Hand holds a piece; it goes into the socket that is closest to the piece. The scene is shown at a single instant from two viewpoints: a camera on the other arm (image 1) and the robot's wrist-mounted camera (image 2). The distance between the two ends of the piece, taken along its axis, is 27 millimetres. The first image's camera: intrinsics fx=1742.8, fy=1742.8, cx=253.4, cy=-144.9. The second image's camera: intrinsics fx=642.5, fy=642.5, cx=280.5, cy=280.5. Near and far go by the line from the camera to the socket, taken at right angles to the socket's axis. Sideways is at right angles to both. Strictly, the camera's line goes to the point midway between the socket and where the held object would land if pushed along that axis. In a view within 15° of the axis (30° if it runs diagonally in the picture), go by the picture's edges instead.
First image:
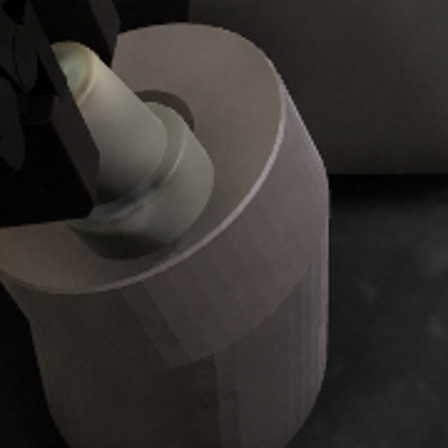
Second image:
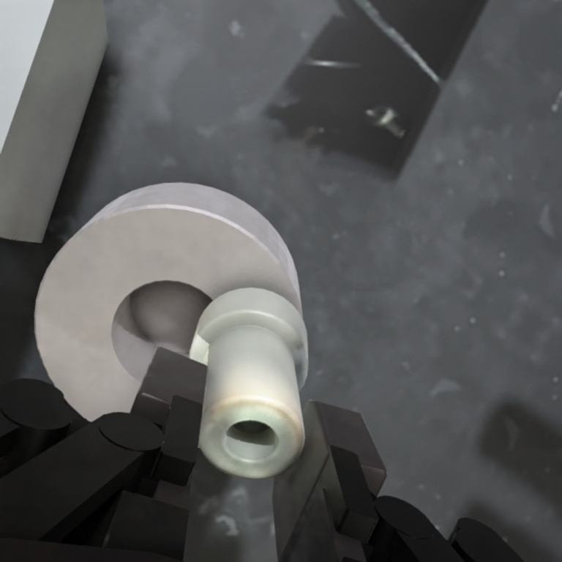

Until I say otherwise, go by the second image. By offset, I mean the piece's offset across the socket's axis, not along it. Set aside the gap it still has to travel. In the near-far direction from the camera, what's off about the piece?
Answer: It's too near the camera.
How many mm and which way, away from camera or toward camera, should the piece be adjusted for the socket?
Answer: 4.2 mm away from the camera.
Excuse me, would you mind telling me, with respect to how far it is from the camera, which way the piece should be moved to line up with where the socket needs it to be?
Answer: Farther from the camera
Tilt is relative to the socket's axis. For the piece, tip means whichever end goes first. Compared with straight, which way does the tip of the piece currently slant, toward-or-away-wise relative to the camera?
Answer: Toward the camera
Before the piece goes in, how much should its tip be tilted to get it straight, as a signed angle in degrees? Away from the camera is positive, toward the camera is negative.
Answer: +3°
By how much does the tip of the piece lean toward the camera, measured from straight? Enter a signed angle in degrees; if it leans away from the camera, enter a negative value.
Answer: 3°
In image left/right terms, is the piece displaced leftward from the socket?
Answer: No
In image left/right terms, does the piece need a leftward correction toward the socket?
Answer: Yes
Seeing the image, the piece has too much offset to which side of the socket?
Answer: The right
